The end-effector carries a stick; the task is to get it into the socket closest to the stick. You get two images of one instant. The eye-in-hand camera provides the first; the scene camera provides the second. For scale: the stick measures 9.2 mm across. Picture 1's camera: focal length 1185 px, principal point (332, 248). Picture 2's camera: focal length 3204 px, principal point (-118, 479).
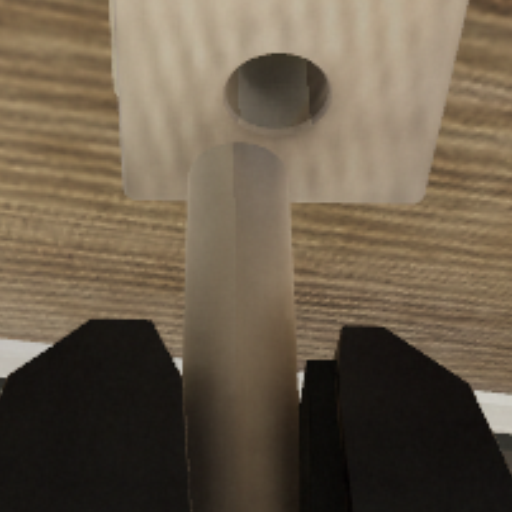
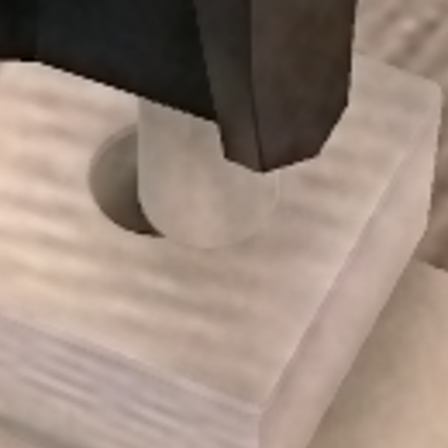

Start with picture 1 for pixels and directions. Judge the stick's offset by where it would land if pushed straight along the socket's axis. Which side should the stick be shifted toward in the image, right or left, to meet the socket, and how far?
Right, 3.9 mm
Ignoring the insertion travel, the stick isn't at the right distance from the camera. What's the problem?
It's too far from the camera.
